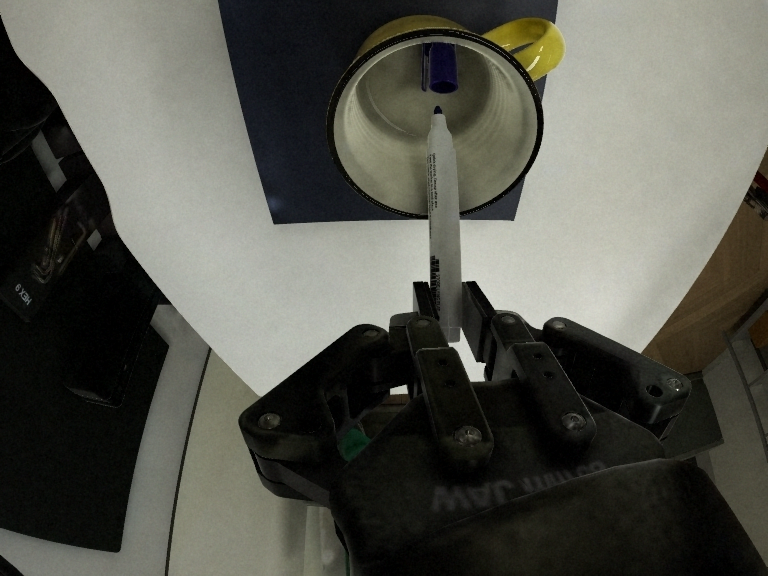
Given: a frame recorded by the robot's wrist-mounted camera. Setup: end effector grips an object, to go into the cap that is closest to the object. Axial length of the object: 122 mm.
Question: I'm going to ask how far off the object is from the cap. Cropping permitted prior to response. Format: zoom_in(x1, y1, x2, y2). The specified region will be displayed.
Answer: zoom_in(380, 60, 490, 170)
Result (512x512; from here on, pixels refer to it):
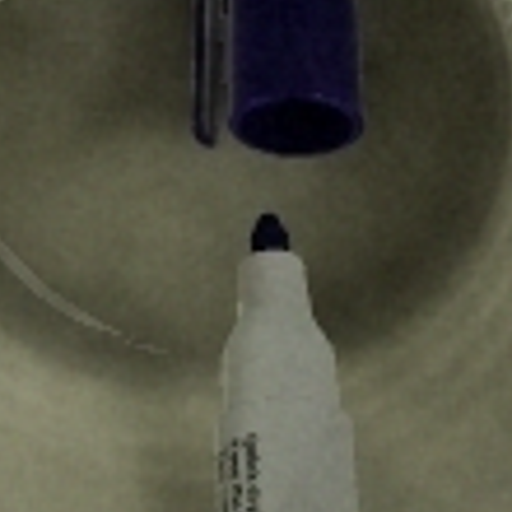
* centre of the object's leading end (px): x=267, y=213
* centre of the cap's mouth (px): x=296, y=127
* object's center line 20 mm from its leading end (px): x=278, y=360
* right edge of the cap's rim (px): x=354, y=128
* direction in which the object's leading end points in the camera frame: [0.00, -1.00, 0.09]
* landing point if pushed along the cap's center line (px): x=266, y=140
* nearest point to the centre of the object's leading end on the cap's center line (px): x=297, y=201
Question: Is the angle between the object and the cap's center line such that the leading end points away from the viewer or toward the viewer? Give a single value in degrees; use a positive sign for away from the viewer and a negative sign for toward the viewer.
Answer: 7
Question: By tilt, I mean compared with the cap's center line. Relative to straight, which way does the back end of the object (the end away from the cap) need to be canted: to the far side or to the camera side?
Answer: Far side
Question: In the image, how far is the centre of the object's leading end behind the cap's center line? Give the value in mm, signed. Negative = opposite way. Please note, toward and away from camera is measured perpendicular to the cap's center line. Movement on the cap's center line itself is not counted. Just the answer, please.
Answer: 3.3
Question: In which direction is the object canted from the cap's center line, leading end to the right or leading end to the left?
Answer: left
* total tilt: 8°
